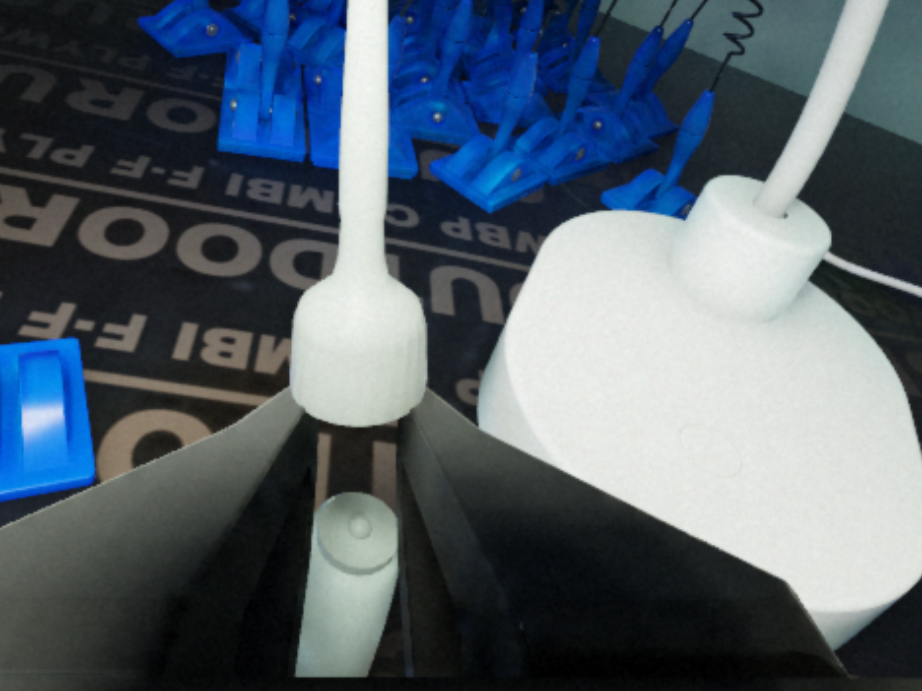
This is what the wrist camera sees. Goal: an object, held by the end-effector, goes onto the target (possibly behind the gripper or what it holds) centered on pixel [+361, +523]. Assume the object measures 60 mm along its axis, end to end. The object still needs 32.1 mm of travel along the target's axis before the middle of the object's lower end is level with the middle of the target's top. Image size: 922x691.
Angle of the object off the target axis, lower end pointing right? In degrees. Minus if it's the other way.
13.4
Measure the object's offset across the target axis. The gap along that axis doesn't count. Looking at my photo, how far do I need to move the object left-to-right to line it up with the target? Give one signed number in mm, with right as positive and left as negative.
+6.9 mm
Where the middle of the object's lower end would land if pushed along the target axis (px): x=316, y=521
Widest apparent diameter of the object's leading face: 136 px
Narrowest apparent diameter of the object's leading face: 79 px
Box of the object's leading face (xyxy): [289, 348, 425, 427]
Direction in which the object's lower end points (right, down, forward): [-0.04, 0.91, 0.41]
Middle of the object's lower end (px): x=358, y=385
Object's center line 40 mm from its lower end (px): x=365, y=88
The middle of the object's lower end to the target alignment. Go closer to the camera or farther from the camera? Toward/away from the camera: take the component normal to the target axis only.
Farther
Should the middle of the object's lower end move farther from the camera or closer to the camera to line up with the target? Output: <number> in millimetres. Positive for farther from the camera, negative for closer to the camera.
2.4
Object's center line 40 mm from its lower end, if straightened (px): x=437, y=125
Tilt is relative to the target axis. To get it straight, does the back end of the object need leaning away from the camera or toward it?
Toward the camera
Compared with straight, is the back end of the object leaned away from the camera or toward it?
Away from the camera
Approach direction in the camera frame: [-0.24, 0.78, 0.58]
